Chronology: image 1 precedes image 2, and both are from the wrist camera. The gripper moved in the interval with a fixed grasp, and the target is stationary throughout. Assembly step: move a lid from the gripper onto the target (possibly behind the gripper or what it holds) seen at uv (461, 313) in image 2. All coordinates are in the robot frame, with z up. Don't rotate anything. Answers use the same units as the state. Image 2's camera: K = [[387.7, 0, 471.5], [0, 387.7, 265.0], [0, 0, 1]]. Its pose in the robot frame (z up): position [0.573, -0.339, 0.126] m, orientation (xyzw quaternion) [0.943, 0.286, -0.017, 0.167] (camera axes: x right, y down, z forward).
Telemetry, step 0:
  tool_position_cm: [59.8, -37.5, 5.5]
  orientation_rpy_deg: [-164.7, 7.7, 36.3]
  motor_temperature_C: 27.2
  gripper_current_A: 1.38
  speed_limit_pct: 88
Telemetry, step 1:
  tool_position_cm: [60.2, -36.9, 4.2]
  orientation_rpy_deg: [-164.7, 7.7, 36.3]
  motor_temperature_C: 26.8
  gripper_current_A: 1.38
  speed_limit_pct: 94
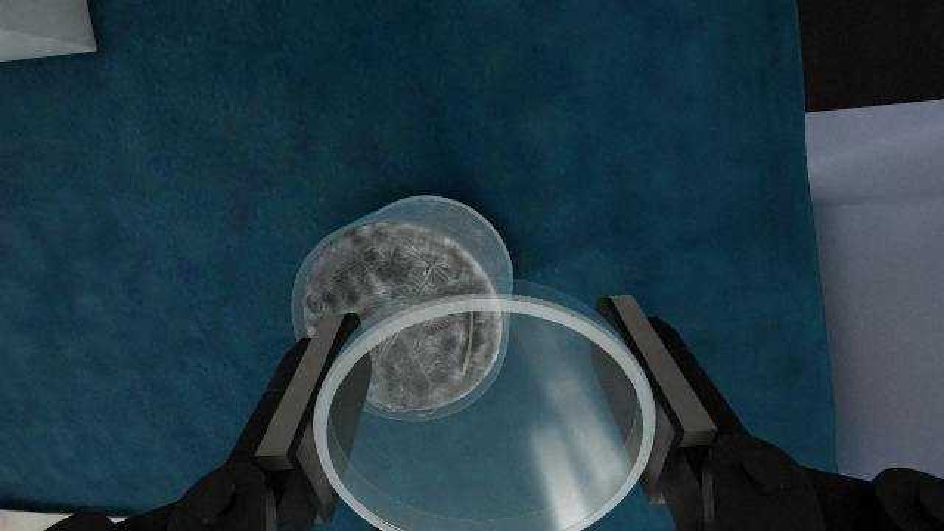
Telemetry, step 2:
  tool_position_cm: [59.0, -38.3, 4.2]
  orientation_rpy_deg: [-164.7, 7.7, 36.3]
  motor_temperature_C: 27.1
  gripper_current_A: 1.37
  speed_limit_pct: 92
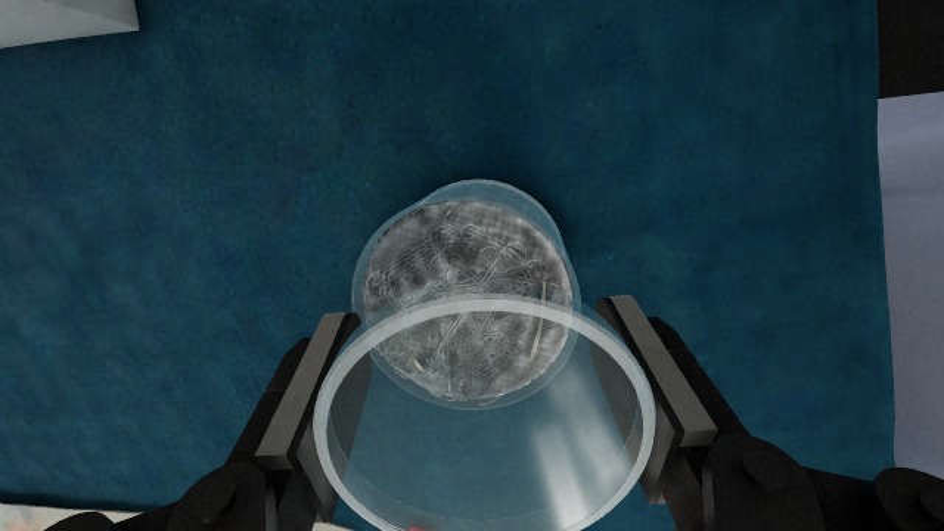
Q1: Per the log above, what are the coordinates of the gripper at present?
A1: [59.0, -38.3, 4.2]
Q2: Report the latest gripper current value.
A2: 1.37 A
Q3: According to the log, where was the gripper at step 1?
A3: [60.2, -36.9, 4.2]
